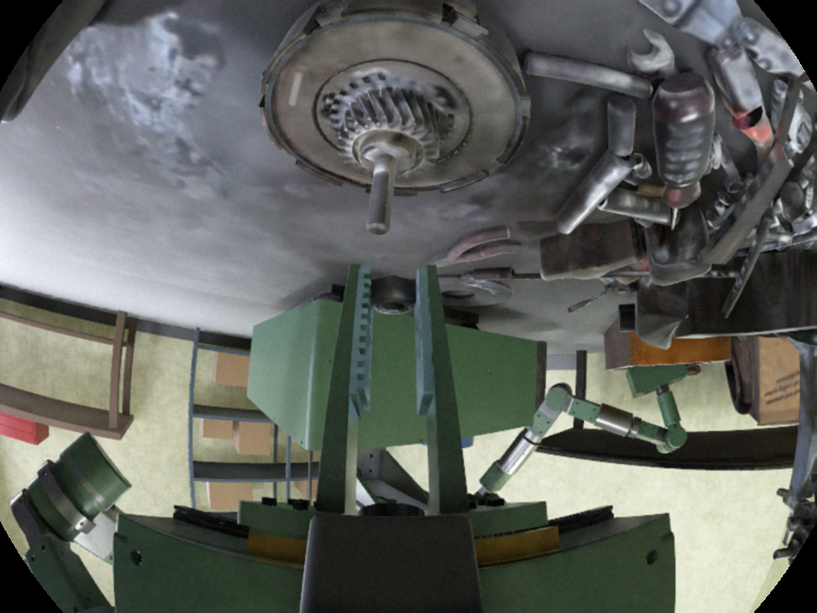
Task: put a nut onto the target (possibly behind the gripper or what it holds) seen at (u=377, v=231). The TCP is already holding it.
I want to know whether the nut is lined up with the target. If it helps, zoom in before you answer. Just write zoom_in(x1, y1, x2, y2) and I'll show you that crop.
zoom_in(330, 190, 450, 310)
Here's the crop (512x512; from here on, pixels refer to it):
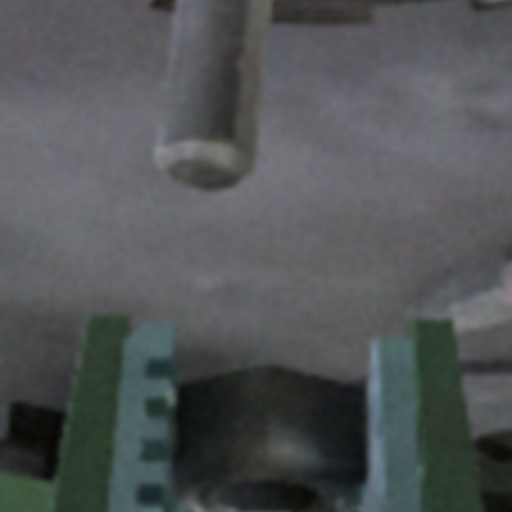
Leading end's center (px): (268, 410)
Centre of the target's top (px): (203, 174)
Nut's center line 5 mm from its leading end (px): (268, 464)
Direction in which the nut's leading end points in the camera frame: [-0.01, -0.94, 0.33]
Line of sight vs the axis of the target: 65°
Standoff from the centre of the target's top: 20.7 mm
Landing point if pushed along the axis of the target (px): (287, 193)
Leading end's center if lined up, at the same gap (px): (180, 396)
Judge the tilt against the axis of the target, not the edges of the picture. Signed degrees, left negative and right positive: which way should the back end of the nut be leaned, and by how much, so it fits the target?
-3°
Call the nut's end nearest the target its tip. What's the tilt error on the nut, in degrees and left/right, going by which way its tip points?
3° left
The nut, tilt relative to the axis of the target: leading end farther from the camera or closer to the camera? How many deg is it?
8° farther
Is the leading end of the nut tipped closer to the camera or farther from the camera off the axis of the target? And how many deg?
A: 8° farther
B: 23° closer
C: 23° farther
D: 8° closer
A
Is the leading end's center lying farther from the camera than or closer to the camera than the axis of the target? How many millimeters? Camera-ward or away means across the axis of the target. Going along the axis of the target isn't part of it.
2.2 mm farther
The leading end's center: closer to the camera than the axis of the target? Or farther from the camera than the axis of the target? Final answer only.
Farther
